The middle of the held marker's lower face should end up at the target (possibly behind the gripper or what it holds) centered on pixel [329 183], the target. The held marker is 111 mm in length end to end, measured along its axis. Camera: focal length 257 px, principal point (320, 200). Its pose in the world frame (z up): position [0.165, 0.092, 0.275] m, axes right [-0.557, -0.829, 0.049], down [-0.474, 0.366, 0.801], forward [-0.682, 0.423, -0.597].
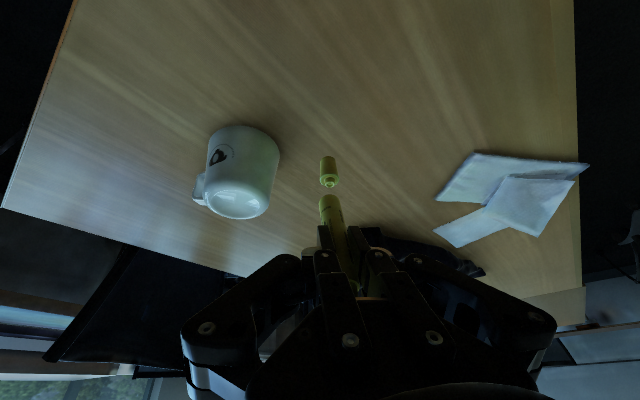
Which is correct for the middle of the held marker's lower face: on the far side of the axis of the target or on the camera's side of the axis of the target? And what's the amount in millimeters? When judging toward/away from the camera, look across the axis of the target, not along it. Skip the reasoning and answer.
3.0 mm to the camera's side

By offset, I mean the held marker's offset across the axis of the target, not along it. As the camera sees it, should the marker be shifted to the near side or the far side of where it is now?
the far side

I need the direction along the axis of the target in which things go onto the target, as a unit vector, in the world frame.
[0.00, 0.00, -1.00]

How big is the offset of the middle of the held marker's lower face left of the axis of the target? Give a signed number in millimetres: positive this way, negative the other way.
2.3

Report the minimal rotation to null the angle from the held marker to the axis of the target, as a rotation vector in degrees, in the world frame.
[-13, -17, 0]

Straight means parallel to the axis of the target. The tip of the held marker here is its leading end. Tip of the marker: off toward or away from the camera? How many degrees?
Away, 22°

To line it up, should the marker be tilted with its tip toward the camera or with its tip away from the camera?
Tilt it 22° with its tip toward the camera.
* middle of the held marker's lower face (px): (329, 202)
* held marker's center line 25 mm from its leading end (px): (332, 219)
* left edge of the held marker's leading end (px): (318, 204)
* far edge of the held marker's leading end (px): (330, 211)
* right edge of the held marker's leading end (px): (339, 201)
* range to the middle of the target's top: 23.9 cm
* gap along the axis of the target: 24.5 mm
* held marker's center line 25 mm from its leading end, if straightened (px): (331, 227)
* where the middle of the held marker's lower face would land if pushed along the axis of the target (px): (327, 181)
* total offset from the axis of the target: 3.8 mm
